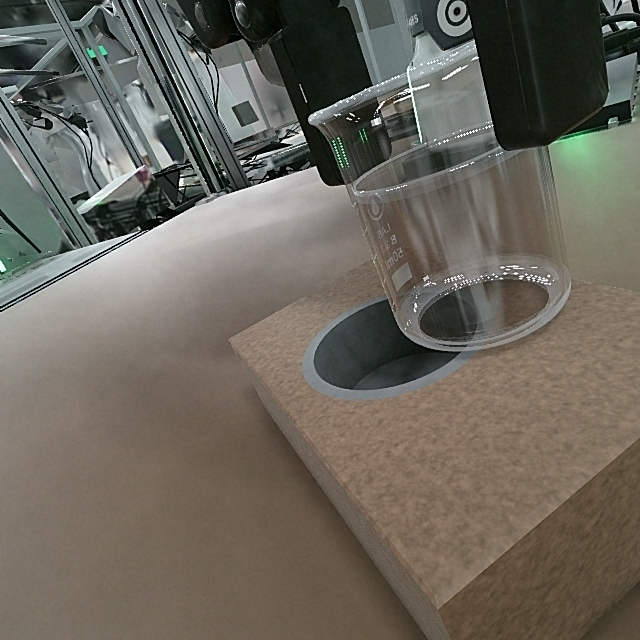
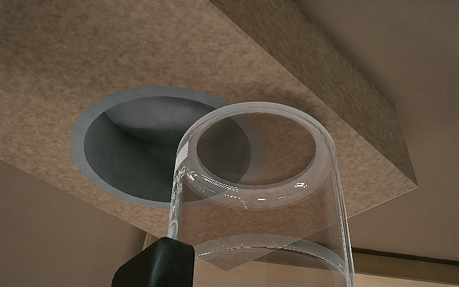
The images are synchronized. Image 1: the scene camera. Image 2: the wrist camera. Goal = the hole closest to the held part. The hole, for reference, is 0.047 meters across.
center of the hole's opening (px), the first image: (390, 335)
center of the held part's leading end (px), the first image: (480, 310)
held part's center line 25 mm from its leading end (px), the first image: (456, 223)
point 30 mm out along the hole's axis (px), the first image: (356, 238)
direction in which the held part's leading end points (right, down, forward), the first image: [0.38, 0.83, 0.40]
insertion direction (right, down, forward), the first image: [0.36, 0.83, 0.42]
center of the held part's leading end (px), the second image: (256, 149)
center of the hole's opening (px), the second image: (168, 155)
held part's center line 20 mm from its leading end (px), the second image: (257, 210)
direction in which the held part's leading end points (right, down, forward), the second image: [0.02, -0.75, 0.66]
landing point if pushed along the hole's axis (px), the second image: (256, 147)
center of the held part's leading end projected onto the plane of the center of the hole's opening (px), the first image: (481, 313)

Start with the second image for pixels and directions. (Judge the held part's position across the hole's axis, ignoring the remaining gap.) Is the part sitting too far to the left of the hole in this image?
No

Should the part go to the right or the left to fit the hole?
It should go to the left.

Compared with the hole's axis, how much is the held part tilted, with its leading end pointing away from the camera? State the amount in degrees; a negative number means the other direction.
1

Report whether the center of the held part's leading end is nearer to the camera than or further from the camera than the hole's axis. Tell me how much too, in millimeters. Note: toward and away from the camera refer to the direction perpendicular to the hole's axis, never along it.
4.2 mm nearer
